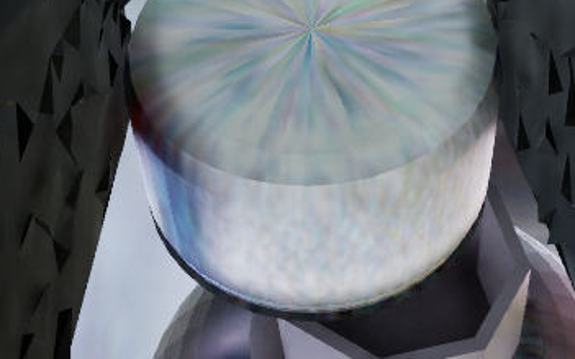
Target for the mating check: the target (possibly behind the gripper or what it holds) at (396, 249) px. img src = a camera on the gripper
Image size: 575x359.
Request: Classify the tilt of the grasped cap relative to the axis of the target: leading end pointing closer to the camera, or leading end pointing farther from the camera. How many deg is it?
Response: farther, 1°
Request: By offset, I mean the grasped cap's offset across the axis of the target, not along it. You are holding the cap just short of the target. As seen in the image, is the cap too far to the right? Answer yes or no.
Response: No
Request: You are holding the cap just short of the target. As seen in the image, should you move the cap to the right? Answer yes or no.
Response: Yes
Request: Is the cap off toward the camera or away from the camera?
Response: away from the camera
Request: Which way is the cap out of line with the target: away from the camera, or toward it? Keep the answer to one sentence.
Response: It is out of line away from the camera.
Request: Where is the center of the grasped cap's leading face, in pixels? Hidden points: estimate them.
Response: [317, 165]
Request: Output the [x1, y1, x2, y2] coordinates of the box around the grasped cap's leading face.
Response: [148, 43, 487, 320]
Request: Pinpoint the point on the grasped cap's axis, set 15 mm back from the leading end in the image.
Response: [310, 56]
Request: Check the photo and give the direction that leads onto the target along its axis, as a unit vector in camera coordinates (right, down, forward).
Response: [0.04, 0.76, 0.65]
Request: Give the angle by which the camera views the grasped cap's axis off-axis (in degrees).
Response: 37°
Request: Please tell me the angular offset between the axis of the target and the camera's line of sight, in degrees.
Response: 34°
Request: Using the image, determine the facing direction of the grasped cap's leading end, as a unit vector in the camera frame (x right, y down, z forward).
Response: [0.03, 0.75, 0.67]
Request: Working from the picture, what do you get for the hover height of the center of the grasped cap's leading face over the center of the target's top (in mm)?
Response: 11.6 mm
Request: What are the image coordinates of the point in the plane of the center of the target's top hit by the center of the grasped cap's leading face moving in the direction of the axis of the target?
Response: [321, 238]
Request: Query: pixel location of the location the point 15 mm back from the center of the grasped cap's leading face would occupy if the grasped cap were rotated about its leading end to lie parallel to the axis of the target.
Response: [310, 53]
